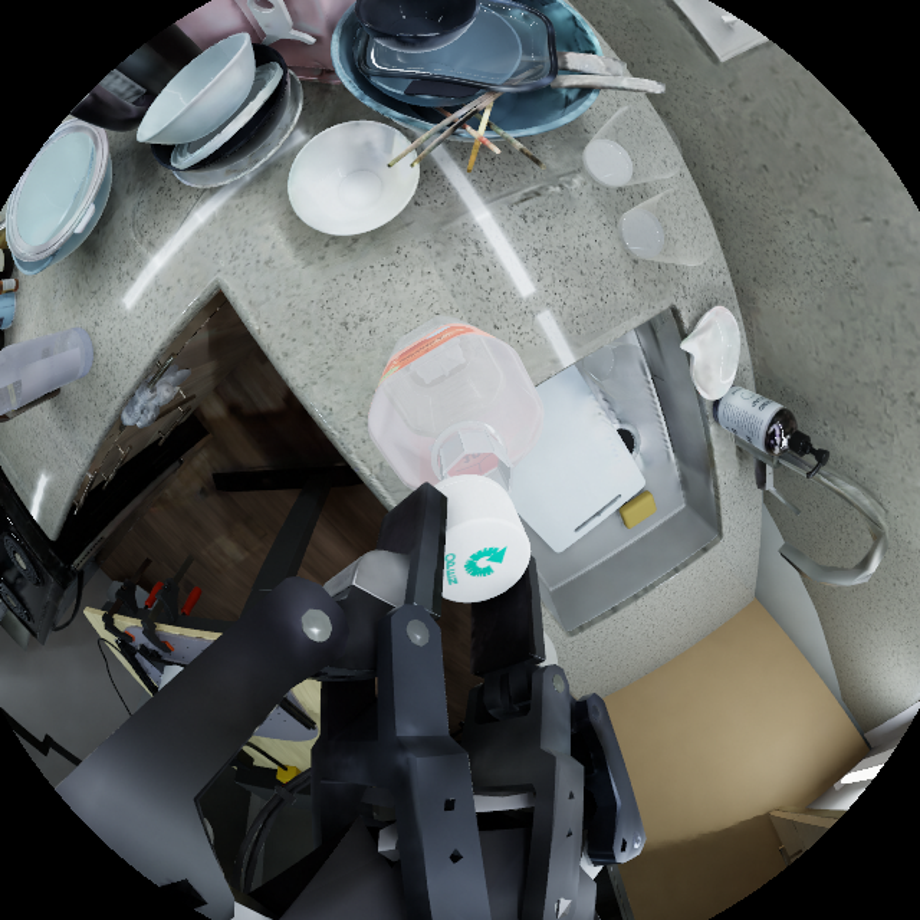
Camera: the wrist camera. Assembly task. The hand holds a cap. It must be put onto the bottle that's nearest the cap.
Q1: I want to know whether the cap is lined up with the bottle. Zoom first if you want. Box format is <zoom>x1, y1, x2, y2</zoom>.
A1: <zoom>340, 410, 550, 620</zoom>
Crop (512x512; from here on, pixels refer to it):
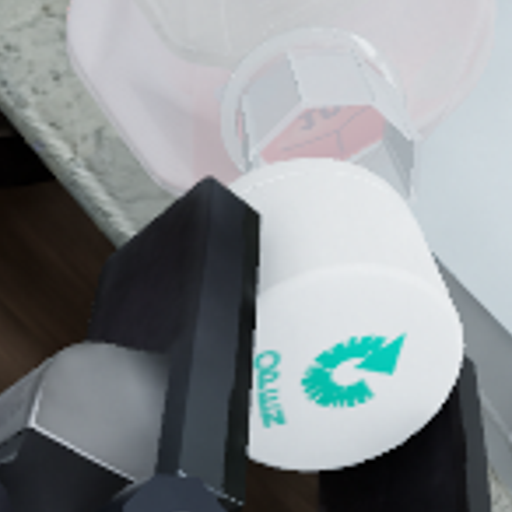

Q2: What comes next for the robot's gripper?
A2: Tilt the cap's rear end 5 degrees left, pivoting on its leading end. Shift the cap 8.8 mm right. Then guide it straight on.
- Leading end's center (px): [298, 269]
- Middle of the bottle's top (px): [337, 175]
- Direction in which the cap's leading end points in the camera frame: [-0.19, -0.40, 0.90]
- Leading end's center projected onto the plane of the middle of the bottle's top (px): [281, 194]
